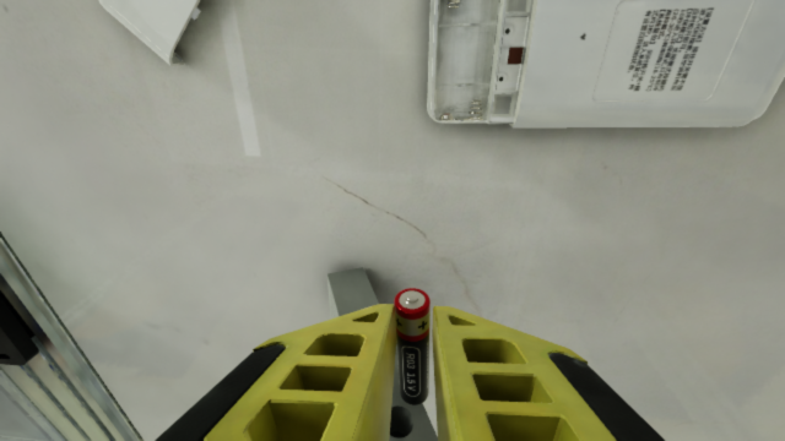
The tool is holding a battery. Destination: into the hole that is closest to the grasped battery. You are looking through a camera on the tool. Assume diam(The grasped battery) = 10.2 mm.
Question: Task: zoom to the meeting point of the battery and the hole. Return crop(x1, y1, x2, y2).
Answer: crop(340, 251, 530, 441)
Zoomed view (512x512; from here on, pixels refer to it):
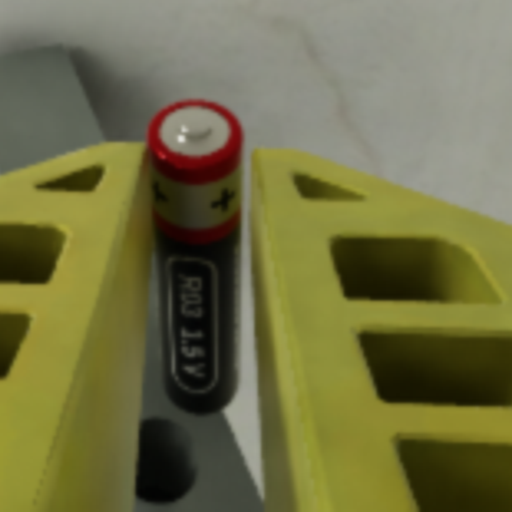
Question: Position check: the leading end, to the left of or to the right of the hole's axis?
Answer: Right
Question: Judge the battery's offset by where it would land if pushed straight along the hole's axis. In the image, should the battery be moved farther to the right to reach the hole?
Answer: No
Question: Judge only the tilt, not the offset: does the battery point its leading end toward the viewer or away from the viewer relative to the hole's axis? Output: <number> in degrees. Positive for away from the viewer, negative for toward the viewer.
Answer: 1
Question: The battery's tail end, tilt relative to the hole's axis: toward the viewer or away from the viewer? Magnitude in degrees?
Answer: 1° toward
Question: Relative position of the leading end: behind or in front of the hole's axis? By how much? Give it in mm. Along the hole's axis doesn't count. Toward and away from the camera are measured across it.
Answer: 2.6 mm behind
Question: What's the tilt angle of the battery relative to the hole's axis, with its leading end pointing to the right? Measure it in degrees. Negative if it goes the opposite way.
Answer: 5
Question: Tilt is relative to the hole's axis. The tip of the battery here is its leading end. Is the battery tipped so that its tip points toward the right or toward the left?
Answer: Its tip points toward the right.
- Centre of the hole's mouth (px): [158, 459]
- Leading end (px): [200, 379]
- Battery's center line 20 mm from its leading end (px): [198, 278]
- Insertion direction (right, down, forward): [-0.04, 0.87, 0.49]
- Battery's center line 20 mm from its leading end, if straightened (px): [213, 278]
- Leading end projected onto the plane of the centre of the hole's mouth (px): [192, 445]
